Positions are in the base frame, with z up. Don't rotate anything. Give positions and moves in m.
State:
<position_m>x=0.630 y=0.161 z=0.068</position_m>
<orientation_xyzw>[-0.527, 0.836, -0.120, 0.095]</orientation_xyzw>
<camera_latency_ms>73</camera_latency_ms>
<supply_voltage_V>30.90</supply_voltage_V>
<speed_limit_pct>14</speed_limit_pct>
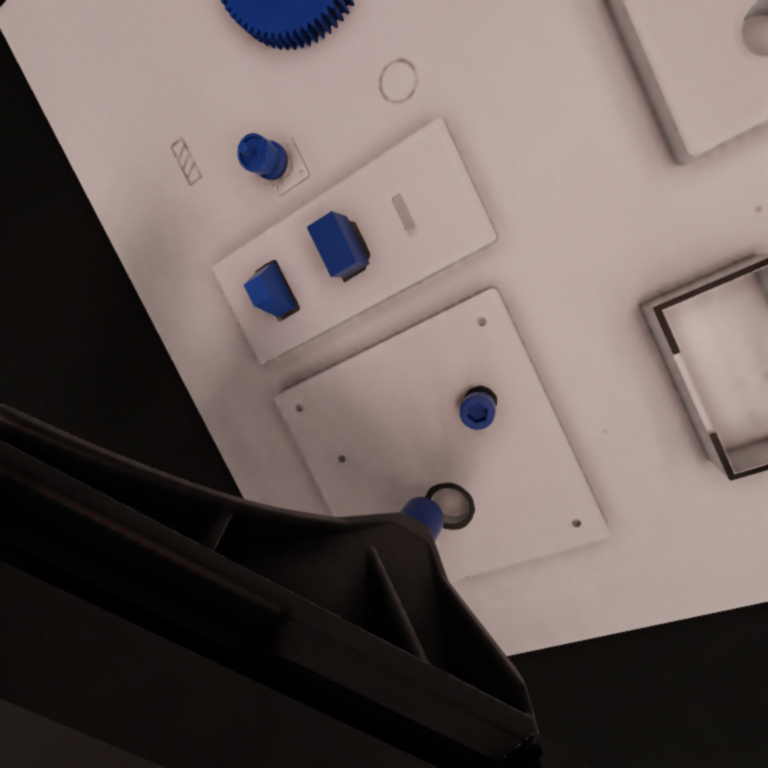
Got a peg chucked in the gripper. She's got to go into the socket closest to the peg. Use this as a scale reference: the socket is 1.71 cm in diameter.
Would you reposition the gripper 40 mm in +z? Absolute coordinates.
x=0.630 y=0.161 z=0.108
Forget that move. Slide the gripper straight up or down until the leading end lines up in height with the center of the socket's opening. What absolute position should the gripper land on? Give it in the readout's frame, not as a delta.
x=0.630 y=0.161 z=0.040
